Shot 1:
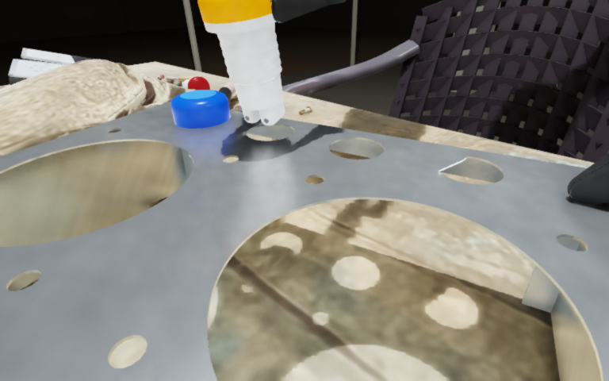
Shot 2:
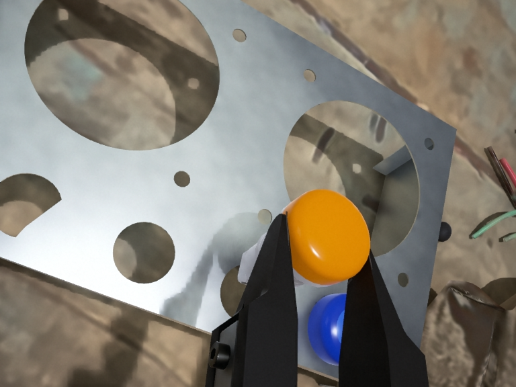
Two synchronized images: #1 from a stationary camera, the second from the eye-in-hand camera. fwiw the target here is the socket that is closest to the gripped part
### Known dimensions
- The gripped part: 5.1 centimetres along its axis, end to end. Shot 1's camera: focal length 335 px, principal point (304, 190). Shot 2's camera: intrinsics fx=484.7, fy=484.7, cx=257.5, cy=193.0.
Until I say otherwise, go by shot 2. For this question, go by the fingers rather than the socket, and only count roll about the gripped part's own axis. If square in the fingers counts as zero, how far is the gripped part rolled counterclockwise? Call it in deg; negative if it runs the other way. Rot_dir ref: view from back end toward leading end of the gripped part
-2
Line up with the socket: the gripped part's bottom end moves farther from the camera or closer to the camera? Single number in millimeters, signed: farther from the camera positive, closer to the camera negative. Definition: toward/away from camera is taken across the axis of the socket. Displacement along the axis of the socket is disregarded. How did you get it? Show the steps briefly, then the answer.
Shot 2: leading end at (254, 273), socket at (247, 293)
Shot 1: leading end at (265, 119), socket at (270, 131)
Let g be the gap along the axis, d the offset away from shot 2's camera, and s the offset downward in shot 2
s ≈ -6.4 mm
In shot 2 it looks 3.5 mm out along the axis: 0.39 g + 0.92 d + 0.04 s = 3.5
In shot 1 it looks 5.0 mm out along the axis: 0.94 g + 0.04 d + 0.35 s = 5.0
Solving: g = 7.7 mm, d = 0.8 mm
=> -0.8
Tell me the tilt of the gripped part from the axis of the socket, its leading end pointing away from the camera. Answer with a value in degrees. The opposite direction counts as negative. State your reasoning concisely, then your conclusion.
If it were straight, the gripped part would be seen about 24° from end-on
It's seen about 31° from end-on
Its back end leans 31 - 24 = 7° farther from the camera, so its leading end points closer to the camera
=> -7
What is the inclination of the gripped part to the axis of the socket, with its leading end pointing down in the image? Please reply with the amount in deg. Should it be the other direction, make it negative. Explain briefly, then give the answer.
Leading end at (254, 273)
50 mm back along its center line: (337, 229)
If it were straight, that would be at (329, 257)
The difference has a component of 27.3 px up in the image
At about 3.69 px/mm, that's 27.3 / 3.69 = 7.4 mm
Its back end leans asin(7.4 / 50) = 9° that way, so its leading end points down in the image
=> 9
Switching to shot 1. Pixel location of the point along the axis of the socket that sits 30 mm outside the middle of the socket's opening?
(264, 60)
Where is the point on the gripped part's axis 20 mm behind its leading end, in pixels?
(255, 72)
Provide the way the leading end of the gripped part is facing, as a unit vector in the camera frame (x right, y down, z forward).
[0.13, 0.77, 0.63]
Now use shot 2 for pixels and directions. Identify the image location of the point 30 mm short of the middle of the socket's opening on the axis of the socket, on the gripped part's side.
(284, 288)
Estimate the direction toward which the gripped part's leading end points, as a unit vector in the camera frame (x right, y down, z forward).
[-0.47, 0.38, 0.80]
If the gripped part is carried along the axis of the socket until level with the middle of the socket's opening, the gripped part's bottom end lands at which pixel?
(246, 275)
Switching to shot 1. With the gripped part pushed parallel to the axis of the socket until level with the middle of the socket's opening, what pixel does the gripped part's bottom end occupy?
(267, 137)
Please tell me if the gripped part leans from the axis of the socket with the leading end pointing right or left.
right
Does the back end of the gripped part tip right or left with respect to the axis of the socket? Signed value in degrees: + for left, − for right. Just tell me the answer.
7
